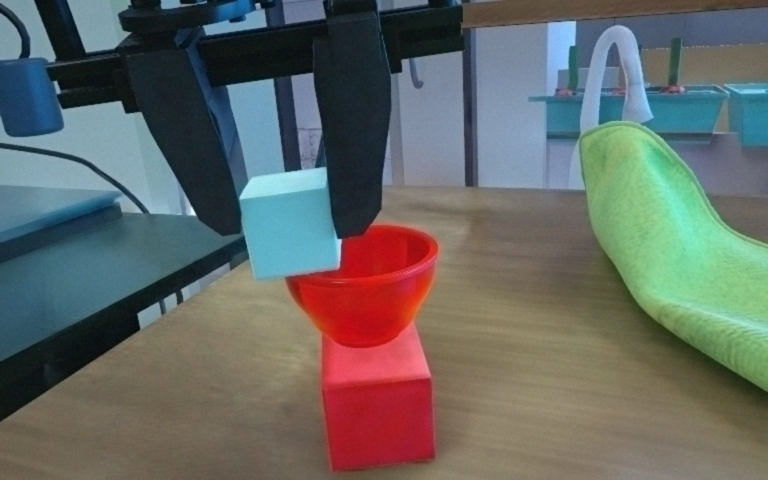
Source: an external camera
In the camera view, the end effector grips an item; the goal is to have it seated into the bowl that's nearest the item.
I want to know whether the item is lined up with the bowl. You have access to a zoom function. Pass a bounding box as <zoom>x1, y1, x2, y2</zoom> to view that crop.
<zoom>80, 0, 480, 400</zoom>
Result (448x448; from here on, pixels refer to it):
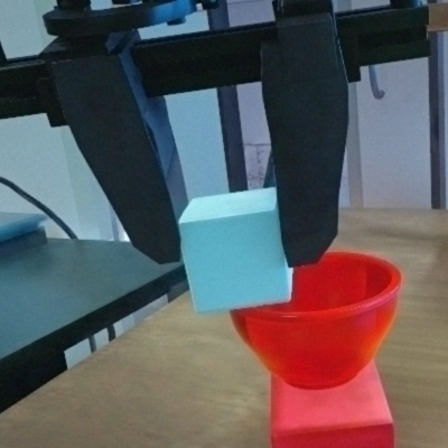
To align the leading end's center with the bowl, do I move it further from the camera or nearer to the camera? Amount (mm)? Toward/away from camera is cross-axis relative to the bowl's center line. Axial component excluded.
further, 6 mm
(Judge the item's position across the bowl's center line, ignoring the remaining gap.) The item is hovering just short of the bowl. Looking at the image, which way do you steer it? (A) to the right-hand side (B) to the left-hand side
A
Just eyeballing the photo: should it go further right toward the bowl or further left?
It should go further right.
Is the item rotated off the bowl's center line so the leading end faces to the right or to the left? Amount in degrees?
right, 3°
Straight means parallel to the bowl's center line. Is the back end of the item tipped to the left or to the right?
left
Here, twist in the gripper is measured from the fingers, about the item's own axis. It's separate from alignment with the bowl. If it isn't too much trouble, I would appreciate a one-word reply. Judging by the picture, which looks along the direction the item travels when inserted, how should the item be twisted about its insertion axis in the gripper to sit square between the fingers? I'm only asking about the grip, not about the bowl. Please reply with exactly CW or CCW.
CCW
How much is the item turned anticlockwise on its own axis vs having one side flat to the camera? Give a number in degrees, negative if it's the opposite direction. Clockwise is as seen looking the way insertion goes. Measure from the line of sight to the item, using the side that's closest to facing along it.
-9
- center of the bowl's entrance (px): x=312, y=279
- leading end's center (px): x=247, y=291
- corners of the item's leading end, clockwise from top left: x=209, y=280, x=293, y=268, x=291, y=303, x=195, y=316
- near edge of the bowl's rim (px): x=319, y=310
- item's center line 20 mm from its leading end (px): x=233, y=215
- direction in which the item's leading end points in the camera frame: [0.13, 0.93, 0.34]
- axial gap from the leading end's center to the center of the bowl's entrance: 1 mm
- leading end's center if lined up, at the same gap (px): x=311, y=276
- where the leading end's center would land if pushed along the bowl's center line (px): x=248, y=294
